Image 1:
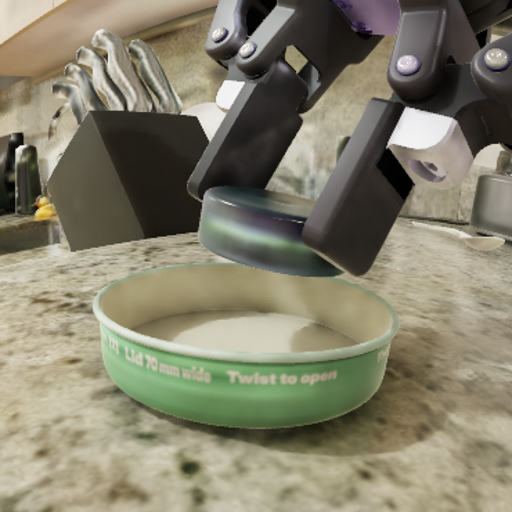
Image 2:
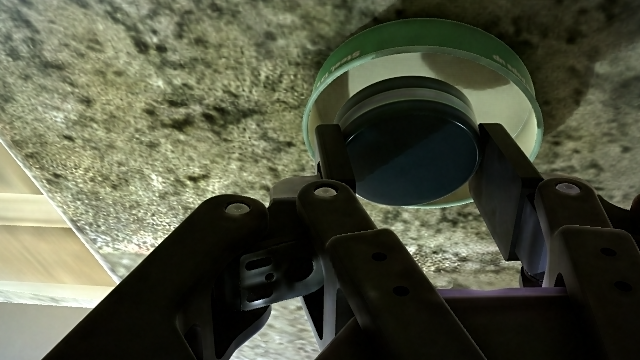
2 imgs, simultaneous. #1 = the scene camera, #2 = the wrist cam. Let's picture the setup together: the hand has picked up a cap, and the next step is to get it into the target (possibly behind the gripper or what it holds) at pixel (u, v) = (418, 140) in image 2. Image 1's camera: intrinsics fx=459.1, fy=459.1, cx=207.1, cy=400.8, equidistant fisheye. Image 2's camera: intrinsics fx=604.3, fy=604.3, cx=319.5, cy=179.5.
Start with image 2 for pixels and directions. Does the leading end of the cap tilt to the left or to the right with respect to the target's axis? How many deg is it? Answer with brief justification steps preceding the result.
Leading end at [403, 128]
10 mm back along its center line: [406, 155]
If it were straight, that would be at [401, 155]
The difference has a component of 5.4 px to the right
At about 3.68 px/mm, that's 5.4 / 3.68 = 1.5 mm
Its tail end leans asin(1.5 / 10) = 9° that way, so its leading end points to the left
Answer: Left, 9°

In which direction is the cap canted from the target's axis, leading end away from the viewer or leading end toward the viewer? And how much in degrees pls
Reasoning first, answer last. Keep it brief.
If it were straight, the cap would be seen about 47° from end-on
It's seen about 46° from end-on
Its tail end leans 47 - 46 = 1° toward the viewer, so its leading end points away from the viewer
Answer: Away, 1°

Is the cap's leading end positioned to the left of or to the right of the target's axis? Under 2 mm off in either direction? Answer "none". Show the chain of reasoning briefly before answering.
Leading end at [403, 128], target at [418, 140]
Gap along the axis ≈ 8.6 mm
Pushed straight in, it lands at [404, 107]
Its miss has a component of 15.7 px to the left
Scale that way ≈ 3.35 px/mm
Offset = 15.7 / 3.35 = 4.7 mm
Answer: Left

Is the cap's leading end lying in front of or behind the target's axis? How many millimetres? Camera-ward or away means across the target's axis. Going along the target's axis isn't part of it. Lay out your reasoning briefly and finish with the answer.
Image 2: leading end at [403, 128], target at [418, 140]
Image 1: leading end at [273, 250], target at [247, 294]
Let g be the gap along the axis, d the offset away from image 2's camera, and s the offset to the right in image 2
s ≈ -4.7 mm
In image 2 it looks -3.3 mm out along the axis: 0.75 g + 0.66 d + 0.01 s = -3.3
In image 1 it looks 12.1 mm out along the axis: 0.96 g - 0.2 d - 0.18 s = 12.1
Solving: g = 8.6 mm, d = -14.8 mm
Answer: In front, 14.8 mm
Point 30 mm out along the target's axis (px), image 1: [253, 168]
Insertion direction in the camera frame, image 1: [-0.02, 0.87, 0.49]
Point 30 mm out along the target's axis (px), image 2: [414, 221]
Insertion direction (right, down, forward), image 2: [0.13, -0.79, 0.60]
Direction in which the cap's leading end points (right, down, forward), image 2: [-0.01, -0.77, 0.64]
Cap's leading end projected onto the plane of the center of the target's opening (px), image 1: [271, 281]
